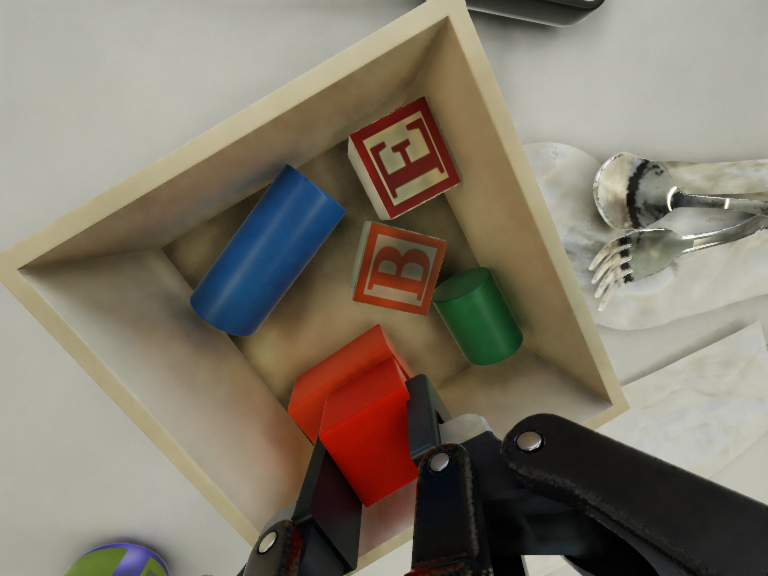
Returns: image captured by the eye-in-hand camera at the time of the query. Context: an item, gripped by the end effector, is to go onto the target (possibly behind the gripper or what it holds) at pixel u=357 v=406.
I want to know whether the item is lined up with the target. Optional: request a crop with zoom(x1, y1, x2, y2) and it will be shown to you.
zoom(190, 270, 470, 550)
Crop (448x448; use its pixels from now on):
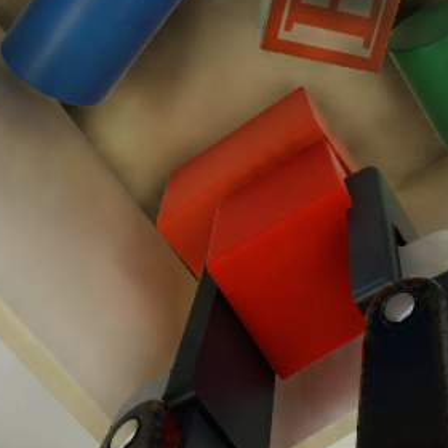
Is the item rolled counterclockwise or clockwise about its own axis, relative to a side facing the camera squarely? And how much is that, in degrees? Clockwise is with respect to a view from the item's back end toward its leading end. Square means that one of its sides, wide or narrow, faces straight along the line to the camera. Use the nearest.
Counterclockwise, 21.9 deg
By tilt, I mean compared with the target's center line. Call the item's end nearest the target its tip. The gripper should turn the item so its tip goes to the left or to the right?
So the tip goes to the left.
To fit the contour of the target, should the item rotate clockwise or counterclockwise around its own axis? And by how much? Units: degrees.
Counterclockwise, 3.6 deg
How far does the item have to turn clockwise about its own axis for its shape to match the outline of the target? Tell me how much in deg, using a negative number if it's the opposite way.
-3.6
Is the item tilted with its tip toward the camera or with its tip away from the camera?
It's tilted 5.8° with its tip away from the camera.
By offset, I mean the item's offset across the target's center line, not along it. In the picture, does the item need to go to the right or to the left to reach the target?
It needs to go to the left.
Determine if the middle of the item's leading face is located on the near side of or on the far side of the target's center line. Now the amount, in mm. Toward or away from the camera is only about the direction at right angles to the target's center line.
Near side, 1 mm
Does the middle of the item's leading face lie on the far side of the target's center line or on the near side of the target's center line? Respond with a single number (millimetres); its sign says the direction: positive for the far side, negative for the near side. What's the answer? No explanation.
-1
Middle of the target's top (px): (268, 218)
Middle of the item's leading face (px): (300, 214)
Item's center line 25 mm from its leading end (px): (309, 274)
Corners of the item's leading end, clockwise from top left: (217, 198), (323, 135), (379, 230), (277, 291)
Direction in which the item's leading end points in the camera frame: [-0.09, -0.12, 0.99]
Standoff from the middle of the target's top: 2 mm
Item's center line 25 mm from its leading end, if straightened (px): (314, 285)
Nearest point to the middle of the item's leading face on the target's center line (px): (268, 222)
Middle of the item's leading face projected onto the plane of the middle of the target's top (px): (299, 210)
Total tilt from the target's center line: 6.0 deg
